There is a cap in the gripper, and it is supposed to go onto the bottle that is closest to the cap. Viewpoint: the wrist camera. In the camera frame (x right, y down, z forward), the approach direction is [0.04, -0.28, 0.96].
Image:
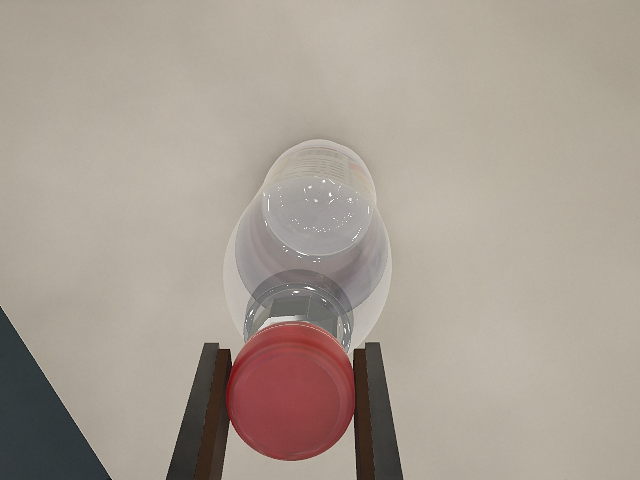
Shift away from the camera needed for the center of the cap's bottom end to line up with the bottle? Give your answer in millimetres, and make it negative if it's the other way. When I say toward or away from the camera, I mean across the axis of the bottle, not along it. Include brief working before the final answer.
Leading end at (293,377), bottle at (293,358)
Gap along the axis ≈ 4.6 mm
Pushed straight on, it lands at (294,369)
Its miss has a component of 10.8 px away from the camera
Scale that way ≈ 3.3 px/mm
Offset = 10.8 / 3.3 = 3.3 mm
Answer: -3.3
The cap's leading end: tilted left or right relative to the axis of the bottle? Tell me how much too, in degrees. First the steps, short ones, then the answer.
Leading end at (293,377)
10 mm back along its center line: (291,391)
If it were straight, that would be at (290,397)
The difference has a component of 0.4 px right
At about 3.96 px/mm, that's 0.4 / 3.96 = 0.1 mm
Its rear end leans asin(0.1 / 10) = 1° that way, so its leading end points left
Answer: 1 deg left
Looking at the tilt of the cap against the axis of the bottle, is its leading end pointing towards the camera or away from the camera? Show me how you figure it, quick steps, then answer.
Leading end at (293,377)
10 mm back along its center line: (291,391)
If it were straight, that would be at (290,397)
The difference has a component of 5.3 px towards the camera
At about 3.53 px/mm, that's 5.3 / 3.53 = 1.5 mm
Its rear end leans asin(1.5 / 10) = 9° that way, so its leading end points away from the camera
Answer: Away
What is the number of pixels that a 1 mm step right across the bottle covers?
3.7
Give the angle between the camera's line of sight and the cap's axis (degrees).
20
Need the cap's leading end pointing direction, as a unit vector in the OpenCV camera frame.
[0.00, -0.14, 0.99]
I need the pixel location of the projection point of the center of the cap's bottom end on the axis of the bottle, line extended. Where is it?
(292,366)
